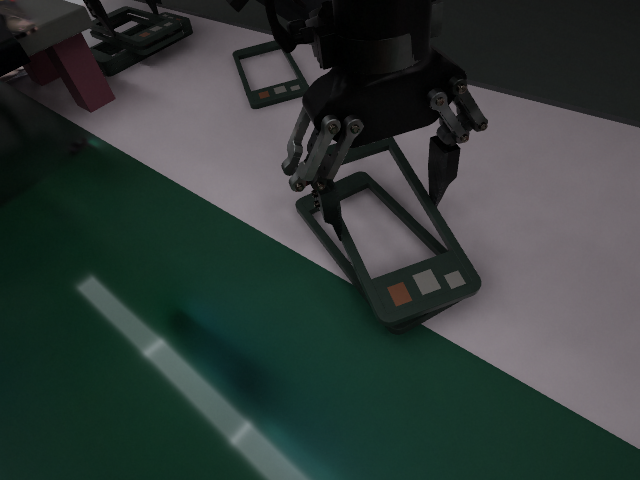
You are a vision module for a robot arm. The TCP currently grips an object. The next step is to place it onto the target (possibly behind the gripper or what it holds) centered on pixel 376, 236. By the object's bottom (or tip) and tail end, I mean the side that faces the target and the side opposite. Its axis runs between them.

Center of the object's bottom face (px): [384, 217]
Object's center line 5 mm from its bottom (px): [384, 214]
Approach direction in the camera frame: [0.14, 0.67, 0.73]
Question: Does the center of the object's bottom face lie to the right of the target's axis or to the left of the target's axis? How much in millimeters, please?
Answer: Right, 7.3 mm
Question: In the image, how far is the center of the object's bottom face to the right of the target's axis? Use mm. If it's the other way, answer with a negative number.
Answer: 7.3
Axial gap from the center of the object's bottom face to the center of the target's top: 25.5 mm
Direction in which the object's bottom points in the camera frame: [0.08, 0.52, 0.85]
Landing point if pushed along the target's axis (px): [385, 239]
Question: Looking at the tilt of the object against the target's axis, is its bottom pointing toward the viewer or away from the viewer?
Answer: Away
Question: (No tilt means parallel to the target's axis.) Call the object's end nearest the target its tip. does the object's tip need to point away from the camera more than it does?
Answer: no
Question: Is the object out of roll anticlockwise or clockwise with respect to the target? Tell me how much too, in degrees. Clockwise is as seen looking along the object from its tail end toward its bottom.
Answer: Clockwise, 10°
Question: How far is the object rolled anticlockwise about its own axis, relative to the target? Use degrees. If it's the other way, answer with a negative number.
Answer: -10
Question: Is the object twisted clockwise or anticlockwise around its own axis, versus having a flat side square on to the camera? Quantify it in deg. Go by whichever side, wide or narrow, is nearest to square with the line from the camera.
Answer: Anticlockwise, 28°
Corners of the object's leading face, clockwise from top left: [303, 158], [386, 132], [484, 291], [381, 330]
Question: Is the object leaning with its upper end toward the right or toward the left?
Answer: Its upper end is leaning toward the right.
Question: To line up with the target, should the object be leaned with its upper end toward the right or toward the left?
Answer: Its upper end should be leaned toward the left.
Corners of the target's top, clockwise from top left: [291, 200], [362, 168], [483, 282], [394, 333]
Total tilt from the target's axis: 12°
